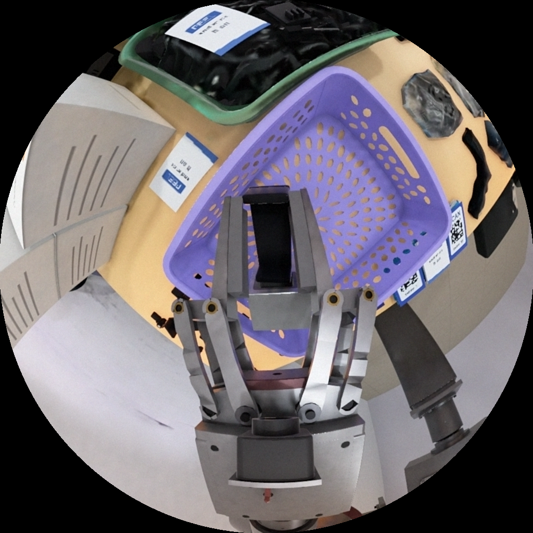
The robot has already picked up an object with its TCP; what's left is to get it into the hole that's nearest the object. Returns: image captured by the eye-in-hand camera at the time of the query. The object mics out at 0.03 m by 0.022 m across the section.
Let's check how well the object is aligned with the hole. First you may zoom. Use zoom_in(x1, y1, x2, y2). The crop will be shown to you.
zoom_in(210, 150, 360, 300)
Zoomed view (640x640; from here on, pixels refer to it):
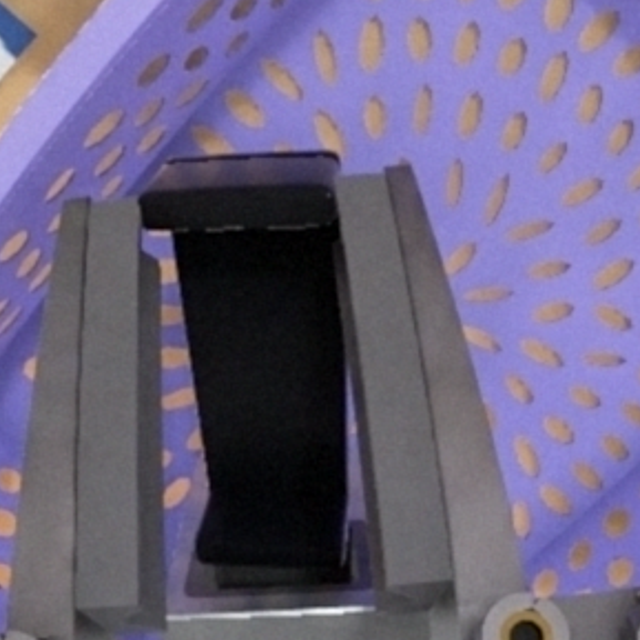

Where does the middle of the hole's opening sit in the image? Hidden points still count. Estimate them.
[280, 556]

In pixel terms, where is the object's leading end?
[275, 534]

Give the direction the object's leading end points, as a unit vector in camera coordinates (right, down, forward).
[0.09, 0.77, 0.63]

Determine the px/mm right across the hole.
4.9

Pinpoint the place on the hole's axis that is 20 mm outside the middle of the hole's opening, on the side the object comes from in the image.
[273, 467]

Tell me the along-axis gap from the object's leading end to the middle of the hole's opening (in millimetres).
2.6

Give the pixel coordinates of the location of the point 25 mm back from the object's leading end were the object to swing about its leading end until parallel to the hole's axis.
[266, 421]

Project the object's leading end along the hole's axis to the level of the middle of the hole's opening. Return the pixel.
[276, 544]

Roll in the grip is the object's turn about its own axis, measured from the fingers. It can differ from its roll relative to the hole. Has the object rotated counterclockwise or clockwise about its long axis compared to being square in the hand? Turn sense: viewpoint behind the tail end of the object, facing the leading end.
Clockwise

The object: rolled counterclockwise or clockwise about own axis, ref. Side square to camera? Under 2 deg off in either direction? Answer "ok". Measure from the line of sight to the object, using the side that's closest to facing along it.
Clockwise

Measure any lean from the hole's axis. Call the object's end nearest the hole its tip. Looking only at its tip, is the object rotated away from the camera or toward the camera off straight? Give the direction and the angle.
Away from the camera, 12°

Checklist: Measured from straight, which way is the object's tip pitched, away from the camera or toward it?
The tip is pitched 12° away from the camera.

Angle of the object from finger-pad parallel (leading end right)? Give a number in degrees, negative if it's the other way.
-1

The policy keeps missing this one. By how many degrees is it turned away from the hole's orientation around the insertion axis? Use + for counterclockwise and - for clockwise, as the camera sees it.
-7°

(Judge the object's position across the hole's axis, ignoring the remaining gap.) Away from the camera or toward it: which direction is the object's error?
Away from the camera.
